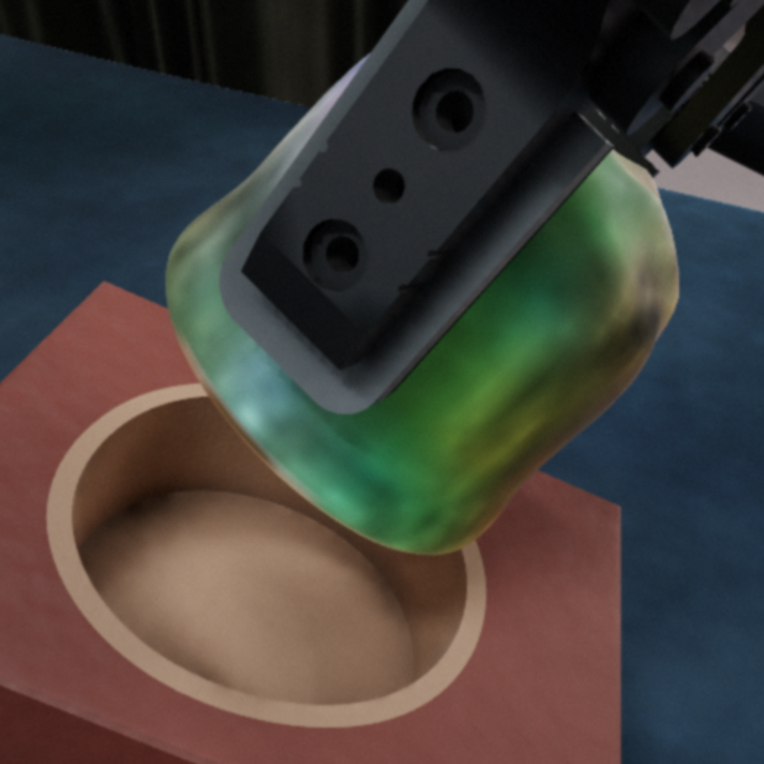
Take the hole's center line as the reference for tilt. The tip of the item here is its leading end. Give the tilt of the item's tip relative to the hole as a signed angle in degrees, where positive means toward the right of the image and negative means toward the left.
-21°
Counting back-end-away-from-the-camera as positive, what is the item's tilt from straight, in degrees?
9 degrees
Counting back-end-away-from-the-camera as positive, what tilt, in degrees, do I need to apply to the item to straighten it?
-9 degrees
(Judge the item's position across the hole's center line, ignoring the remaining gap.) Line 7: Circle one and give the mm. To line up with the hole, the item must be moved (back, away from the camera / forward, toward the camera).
Forward, toward the camera, 7 mm
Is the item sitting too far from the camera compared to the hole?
Yes
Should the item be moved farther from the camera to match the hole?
No
